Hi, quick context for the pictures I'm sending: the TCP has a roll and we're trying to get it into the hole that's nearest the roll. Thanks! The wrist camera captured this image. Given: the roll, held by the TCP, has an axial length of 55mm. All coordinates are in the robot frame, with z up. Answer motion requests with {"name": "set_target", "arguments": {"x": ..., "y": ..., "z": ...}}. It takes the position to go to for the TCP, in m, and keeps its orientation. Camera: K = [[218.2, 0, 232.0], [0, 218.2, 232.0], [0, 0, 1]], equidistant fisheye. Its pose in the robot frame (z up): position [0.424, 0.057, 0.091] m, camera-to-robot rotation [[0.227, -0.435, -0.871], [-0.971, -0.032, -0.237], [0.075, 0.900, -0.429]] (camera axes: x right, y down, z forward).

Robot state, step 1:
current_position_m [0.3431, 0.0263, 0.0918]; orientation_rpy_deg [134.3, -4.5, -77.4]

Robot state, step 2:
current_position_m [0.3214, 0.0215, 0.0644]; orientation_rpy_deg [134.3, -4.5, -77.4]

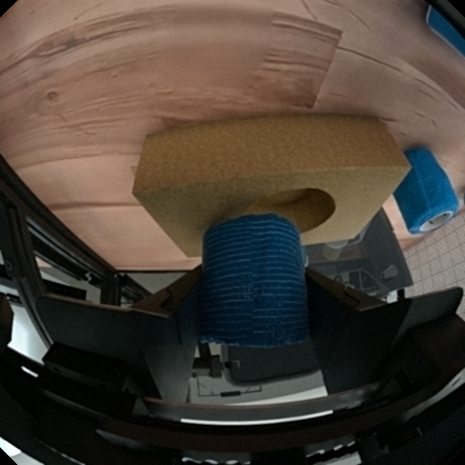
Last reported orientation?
[134.3, -4.5, -77.4]
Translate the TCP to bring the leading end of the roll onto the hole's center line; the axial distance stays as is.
{"name": "set_target", "arguments": {"x": 0.3305, "y": 0.0025, "z": 0.0644}}
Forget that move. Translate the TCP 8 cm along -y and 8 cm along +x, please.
{"name": "set_target", "arguments": {"x": 0.4014, "y": -0.0585, "z": 0.0644}}
